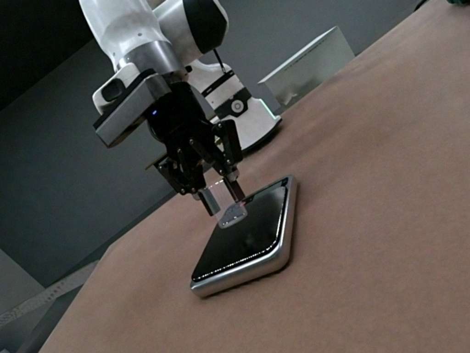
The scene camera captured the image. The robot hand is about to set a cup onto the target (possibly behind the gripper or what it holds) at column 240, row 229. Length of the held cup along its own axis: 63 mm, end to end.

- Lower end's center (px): (234, 221)
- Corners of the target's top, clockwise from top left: (219, 217), (287, 182), (276, 247), (186, 283)
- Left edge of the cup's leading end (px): (221, 228)
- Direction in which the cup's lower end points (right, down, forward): [0.46, 0.89, -0.02]
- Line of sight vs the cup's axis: 83°
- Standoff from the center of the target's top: 14 mm
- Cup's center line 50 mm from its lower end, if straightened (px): (212, 195)
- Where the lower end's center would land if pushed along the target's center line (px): (240, 229)
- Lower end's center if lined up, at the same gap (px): (235, 221)
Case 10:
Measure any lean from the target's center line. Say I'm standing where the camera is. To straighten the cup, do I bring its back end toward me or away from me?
Toward
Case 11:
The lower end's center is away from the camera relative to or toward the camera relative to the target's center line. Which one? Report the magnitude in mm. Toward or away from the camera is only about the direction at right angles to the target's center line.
Can't tell exactly from this view: probably between 9 mm toward and 6 mm away. I'd look again from closer, or from another side.
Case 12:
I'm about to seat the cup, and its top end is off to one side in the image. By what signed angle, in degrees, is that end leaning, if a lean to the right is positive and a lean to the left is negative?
12°
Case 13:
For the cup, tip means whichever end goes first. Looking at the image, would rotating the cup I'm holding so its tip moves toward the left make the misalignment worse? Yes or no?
Yes
